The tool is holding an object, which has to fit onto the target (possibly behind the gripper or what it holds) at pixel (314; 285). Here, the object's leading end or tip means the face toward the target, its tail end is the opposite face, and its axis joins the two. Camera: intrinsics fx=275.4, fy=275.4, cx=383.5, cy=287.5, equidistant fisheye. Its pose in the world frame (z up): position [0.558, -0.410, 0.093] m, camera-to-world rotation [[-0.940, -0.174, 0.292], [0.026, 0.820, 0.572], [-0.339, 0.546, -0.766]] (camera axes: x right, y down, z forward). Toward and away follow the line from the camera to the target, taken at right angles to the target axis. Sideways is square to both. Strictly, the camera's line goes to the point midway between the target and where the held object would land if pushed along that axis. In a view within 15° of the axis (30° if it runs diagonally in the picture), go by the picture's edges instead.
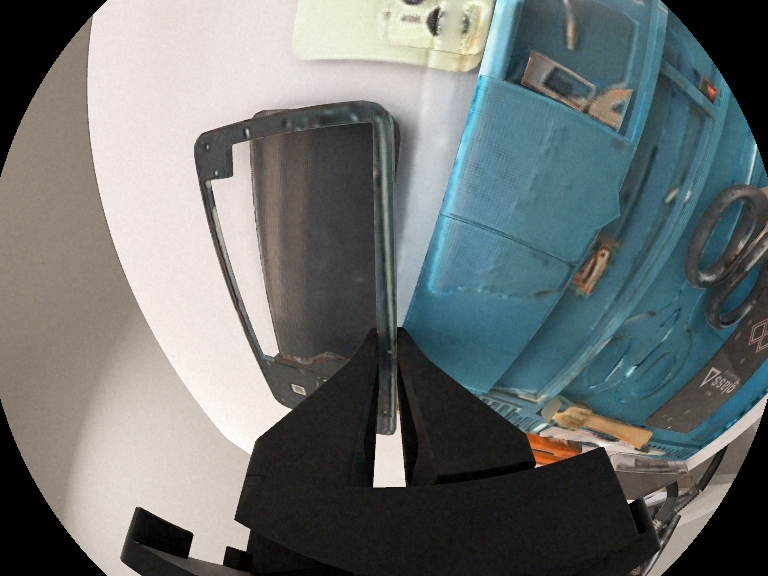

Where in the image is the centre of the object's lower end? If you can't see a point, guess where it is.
(304, 316)

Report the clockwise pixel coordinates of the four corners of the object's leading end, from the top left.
(197, 136), (394, 95), (396, 434), (279, 399)

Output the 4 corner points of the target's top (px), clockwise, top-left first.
(246, 109), (411, 114), (369, 397), (279, 358)

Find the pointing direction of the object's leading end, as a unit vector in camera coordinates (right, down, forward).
[0.28, -0.51, 0.81]

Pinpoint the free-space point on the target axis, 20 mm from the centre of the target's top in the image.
(291, 310)

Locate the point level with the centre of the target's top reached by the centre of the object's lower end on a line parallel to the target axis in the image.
(324, 294)

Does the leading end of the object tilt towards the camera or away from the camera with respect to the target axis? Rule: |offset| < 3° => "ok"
Away

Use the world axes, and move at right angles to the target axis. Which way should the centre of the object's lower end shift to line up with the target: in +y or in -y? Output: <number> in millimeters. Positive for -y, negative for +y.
4.0

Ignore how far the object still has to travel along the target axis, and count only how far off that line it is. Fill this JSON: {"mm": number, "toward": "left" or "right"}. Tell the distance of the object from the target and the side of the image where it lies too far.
{"mm": 6.2, "toward": "right"}

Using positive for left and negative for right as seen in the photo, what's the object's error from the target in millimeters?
-6.2 mm

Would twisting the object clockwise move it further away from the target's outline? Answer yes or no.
No

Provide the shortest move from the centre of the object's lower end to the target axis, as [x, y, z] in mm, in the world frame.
[4.7, -4.0, 0.0]

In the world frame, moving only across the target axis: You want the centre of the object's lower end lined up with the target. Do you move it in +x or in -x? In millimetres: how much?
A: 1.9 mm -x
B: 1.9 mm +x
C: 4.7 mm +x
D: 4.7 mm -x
C

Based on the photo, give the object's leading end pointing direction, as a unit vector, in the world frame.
[0.06, 0.05, -1.00]

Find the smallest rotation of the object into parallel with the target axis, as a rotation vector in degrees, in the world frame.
[-3, 4, 0]
